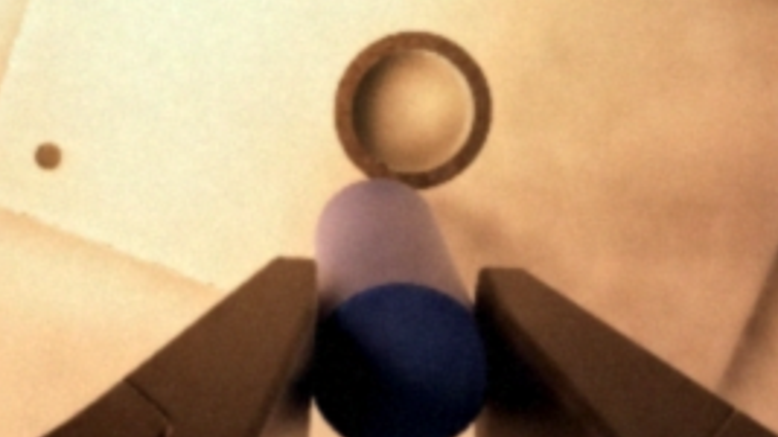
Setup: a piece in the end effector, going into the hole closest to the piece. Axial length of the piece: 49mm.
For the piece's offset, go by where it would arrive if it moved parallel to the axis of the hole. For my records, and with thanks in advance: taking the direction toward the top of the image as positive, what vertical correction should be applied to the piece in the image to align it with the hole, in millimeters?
+15.8 mm
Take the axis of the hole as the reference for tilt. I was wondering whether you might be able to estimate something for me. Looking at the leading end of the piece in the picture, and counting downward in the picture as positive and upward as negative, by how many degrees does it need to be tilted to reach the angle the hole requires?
+6.1°
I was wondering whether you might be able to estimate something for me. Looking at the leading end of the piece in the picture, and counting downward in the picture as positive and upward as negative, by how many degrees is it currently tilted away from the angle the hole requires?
-6.1°
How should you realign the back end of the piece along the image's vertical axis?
Tilt it up
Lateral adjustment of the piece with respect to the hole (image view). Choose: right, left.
Right
